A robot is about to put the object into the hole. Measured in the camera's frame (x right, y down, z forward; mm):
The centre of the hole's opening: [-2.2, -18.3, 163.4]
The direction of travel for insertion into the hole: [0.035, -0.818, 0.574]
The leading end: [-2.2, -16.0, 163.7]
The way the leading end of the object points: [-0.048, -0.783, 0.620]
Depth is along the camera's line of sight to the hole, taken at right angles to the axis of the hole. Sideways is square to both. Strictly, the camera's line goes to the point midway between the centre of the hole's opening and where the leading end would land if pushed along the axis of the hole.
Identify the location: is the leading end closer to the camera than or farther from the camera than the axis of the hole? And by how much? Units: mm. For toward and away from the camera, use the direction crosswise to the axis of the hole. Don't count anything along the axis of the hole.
Farther, 1.6 mm

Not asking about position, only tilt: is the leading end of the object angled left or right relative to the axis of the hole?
Left

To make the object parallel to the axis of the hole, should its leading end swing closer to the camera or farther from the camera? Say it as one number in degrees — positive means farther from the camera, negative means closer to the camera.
-4
